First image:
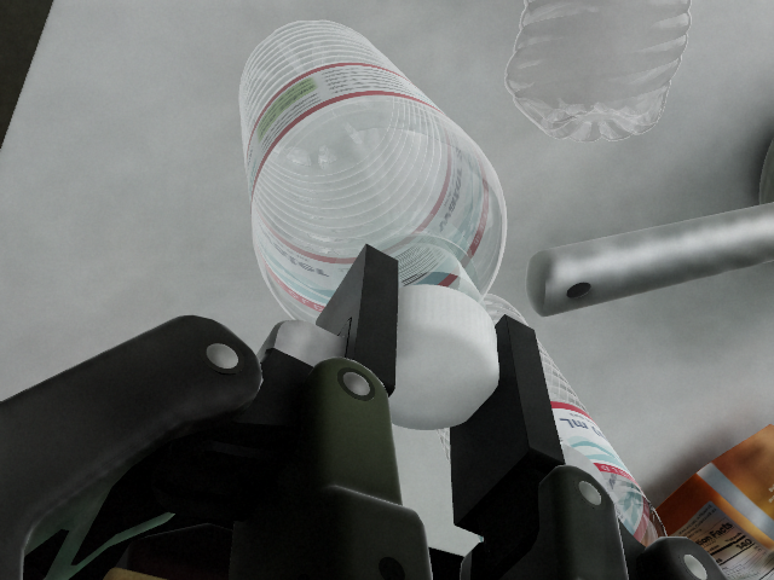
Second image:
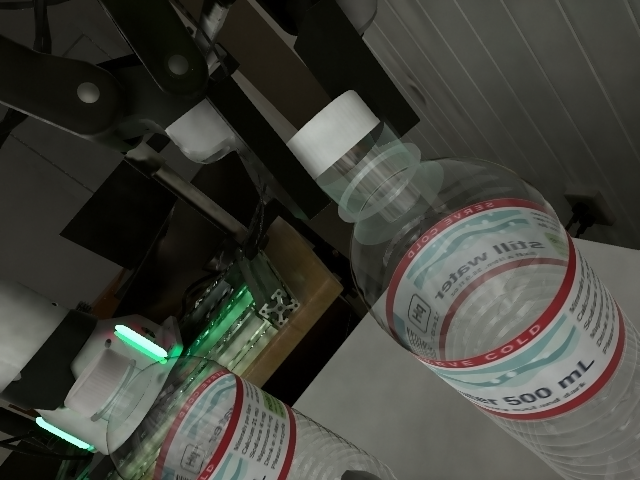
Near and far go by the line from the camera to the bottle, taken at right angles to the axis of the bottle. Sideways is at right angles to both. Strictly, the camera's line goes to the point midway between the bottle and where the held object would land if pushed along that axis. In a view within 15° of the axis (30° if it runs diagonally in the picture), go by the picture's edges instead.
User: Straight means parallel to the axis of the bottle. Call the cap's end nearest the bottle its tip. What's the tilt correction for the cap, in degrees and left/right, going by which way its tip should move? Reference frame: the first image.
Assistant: 15° left
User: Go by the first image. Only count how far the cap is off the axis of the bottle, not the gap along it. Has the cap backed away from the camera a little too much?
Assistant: Yes
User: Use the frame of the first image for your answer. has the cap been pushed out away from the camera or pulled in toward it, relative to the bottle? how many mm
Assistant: pushed out away from the camera, 2.9 mm
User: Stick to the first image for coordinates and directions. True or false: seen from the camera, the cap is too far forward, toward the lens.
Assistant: False
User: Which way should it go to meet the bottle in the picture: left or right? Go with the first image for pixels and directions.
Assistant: Right
